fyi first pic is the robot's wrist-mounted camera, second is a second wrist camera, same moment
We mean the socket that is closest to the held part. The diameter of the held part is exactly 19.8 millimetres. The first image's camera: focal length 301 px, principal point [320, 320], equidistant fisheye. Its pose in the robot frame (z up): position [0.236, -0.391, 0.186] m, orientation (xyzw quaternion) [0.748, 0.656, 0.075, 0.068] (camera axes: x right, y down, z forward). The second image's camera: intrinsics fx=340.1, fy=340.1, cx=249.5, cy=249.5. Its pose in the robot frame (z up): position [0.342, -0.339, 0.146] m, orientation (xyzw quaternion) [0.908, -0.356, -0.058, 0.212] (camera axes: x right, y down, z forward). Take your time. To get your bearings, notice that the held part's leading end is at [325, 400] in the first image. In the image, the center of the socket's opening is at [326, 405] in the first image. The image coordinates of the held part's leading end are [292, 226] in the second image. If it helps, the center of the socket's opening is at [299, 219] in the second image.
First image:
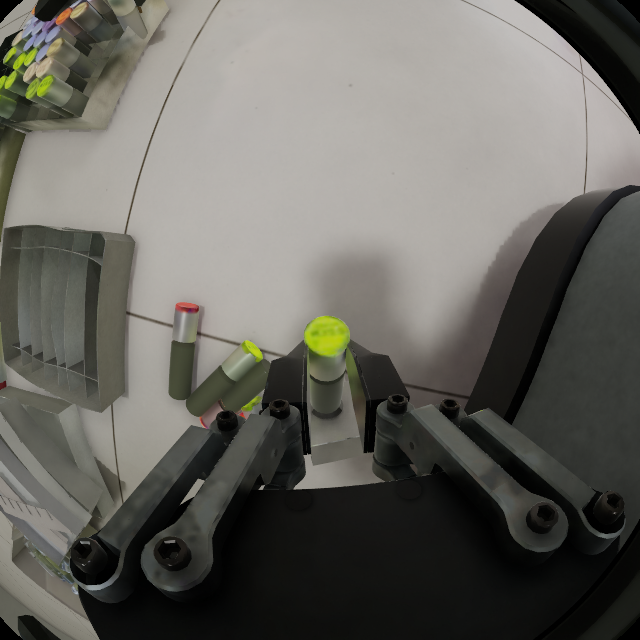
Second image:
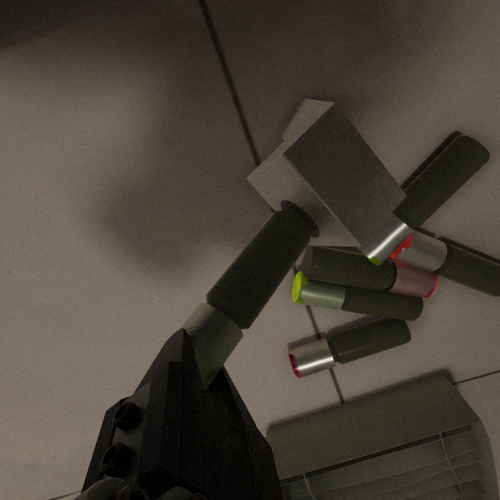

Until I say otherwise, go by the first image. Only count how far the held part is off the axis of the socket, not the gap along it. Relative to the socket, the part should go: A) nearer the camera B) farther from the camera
A
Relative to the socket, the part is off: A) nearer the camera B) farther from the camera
B
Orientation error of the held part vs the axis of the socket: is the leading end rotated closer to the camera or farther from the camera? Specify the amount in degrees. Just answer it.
17 degrees farther
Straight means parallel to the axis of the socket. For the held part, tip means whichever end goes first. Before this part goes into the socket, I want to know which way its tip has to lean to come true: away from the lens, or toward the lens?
Toward the lens
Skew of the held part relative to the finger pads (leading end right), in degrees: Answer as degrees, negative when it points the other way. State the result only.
0
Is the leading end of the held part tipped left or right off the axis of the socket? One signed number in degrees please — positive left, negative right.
1
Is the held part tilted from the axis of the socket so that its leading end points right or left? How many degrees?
1 degree left
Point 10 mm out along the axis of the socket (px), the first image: [326, 396]
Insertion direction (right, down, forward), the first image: [0.04, 0.80, 0.60]
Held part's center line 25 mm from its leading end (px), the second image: [260, 268]
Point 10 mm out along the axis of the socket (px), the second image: [283, 235]
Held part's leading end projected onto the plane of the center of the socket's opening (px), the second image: [298, 219]
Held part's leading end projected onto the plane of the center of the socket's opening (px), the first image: [325, 403]
